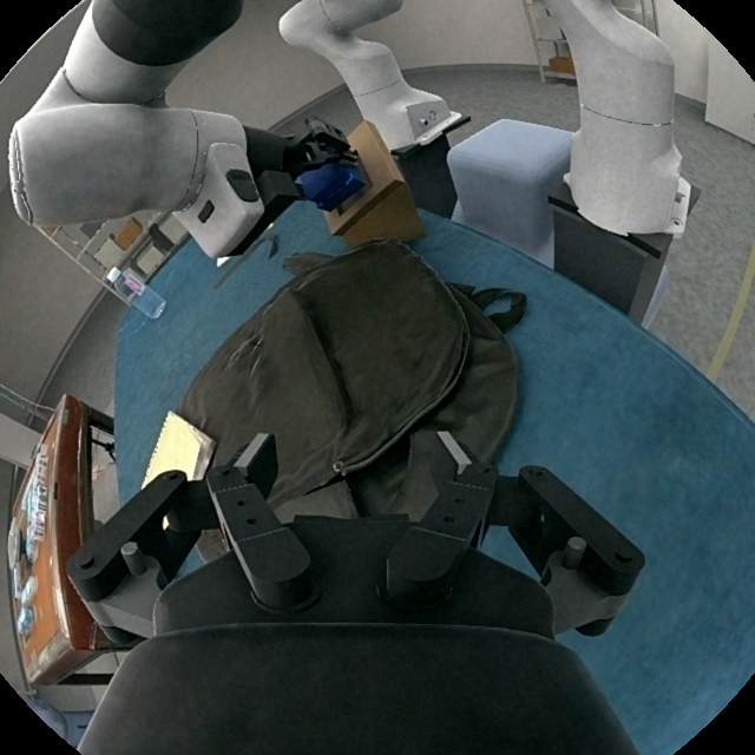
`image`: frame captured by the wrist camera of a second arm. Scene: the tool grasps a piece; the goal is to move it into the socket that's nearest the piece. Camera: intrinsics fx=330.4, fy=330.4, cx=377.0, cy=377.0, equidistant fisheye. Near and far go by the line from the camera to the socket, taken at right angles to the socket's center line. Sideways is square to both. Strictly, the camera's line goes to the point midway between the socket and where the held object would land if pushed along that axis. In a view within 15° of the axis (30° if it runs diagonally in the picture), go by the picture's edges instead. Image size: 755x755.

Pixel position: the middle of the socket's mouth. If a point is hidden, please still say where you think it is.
(347, 182)

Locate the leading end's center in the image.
(341, 181)

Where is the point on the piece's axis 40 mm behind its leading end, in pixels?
(318, 171)

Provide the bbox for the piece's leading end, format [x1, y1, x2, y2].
[318, 150, 366, 212]

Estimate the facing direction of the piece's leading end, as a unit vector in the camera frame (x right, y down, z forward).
[0.59, -0.14, 0.80]

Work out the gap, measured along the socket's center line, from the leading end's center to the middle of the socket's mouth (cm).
1.1 cm

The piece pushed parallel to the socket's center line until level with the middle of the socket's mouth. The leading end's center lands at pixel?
(347, 182)

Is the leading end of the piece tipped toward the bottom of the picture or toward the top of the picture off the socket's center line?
Down

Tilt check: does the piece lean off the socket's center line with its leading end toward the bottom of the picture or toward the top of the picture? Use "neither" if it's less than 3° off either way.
Down

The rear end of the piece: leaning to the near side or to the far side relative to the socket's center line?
Near side

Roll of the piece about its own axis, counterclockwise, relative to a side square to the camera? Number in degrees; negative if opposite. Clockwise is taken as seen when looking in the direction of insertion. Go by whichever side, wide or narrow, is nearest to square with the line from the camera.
-33

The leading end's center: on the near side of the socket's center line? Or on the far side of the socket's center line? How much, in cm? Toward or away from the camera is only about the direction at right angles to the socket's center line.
Can't tell exactly from this view: probably between 0.7 cm to the near side and 0.4 cm to the far side. I'd look again from closer, or from another side.
